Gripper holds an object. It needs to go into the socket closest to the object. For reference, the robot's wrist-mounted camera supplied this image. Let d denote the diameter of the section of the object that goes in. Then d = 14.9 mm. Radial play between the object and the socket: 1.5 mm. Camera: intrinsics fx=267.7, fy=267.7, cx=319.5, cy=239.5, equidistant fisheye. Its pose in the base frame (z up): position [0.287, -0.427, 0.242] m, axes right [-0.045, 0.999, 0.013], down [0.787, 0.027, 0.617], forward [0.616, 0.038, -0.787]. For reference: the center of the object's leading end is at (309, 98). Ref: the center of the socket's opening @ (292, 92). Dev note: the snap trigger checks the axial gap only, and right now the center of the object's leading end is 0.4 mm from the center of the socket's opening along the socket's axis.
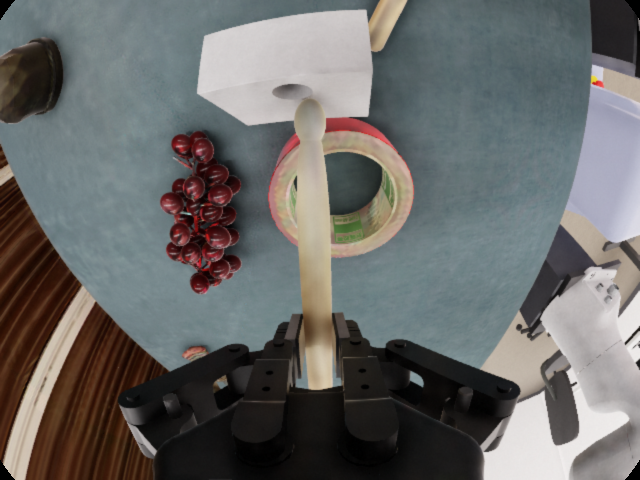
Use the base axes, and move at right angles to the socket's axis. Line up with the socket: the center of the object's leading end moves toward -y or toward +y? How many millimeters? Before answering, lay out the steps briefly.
Move to the right ≈ -7.7 mm, along [-0.03, 1.00, -0.05]
Move away from the viewer ≈ -6.9 mm, along [0.51, -0.03, -0.86]
y: -7.7 × 1.0 + -6.9 × -0.03 = -7.5 mm
Answer: -y, 7.5 mm

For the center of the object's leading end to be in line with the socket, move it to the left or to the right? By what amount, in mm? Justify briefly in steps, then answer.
Leading end at (309, 98), socket at (292, 92)
Gap along the axis ≈ 0.4 mm
Pushed straight in, it lands at (309, 97)
Its miss has a component of 17.0 px to the right
Scale that way ≈ 2.2 px/mm
Offset = 17.0 / 2.2 = 7.7 mm
Answer: Left, 7.7 mm

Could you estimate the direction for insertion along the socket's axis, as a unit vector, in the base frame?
[-0.86, -0.05, -0.50]

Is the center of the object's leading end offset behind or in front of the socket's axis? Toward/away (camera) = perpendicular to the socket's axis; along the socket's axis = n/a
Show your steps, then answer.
Leading end at (309, 98), socket at (292, 92)
Gap along the axis ≈ 0.4 mm
Pushed straight in, it lands at (309, 97)
Its miss has a component of 5.7 px away from the viewer
Scale that way ≈ 0.83 px/mm
Offset = 5.7 / 0.83 = 6.9 mm
Answer: Behind

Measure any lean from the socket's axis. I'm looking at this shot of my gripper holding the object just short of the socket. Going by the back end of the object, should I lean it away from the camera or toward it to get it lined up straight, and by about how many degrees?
Toward the camera, 9°

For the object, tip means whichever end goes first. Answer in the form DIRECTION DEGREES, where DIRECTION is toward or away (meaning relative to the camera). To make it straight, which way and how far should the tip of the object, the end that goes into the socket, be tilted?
away 9

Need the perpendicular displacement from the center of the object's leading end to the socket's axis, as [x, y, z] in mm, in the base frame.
[-3.3, -7.5, 6.4]

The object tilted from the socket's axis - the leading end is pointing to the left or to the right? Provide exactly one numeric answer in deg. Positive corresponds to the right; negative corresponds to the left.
-1
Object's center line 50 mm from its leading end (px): (312, 201)
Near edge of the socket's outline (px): (291, 83)
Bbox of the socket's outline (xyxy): [272, 83, 312, 99]
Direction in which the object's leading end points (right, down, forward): [-0.03, -0.96, -0.29]
